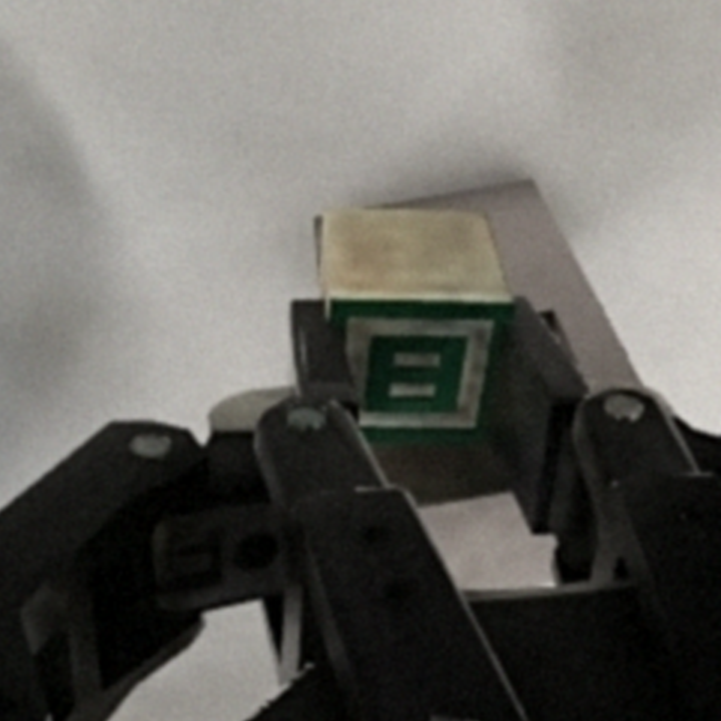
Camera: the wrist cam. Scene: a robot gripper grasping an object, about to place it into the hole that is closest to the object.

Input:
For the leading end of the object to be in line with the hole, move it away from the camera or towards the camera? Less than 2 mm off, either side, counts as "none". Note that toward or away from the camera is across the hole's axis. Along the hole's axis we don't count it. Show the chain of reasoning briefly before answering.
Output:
Leading end at (399, 389), hole at (495, 363)
Gap along the axis ≈ 6.2 mm
Pushed straight in, it lands at (403, 417)
Its miss has a component of 41.2 px towards the camera
Scale that way ≈ 3.25 px/mm
Offset = 41.2 / 3.25 = 12.7 mm
So: Away

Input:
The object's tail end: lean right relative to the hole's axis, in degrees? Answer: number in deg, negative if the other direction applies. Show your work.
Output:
Leading end at (399, 389)
20 mm back along its center line: (410, 294)
If it were straight, that would be at (383, 290)
The difference has a component of 26.7 px right
At about 6.14 px/mm, that's 26.7 / 6.14 = 4.3 mm
Its tail end leans asin(4.3 / 20) = 12° that way, so its leading end points left
So: 12

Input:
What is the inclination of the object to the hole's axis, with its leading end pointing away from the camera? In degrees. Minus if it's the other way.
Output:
4

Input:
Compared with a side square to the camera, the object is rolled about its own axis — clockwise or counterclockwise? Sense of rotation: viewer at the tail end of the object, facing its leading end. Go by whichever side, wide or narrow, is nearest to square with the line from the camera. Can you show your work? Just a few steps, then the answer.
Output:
Across its leading end, its midline runs from (318, 387) to (478, 390)
Square to the camera, that would run from (318, 379) to (479, 398)
So it's rolled about 9° counterclockwise
So: Counterclockwise
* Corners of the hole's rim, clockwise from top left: (407, 335), (554, 308), (592, 394), (426, 425)
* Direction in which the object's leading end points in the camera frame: [-0.02, 0.87, 0.50]
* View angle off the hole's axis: 55°
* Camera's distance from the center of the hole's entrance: 20.0 cm
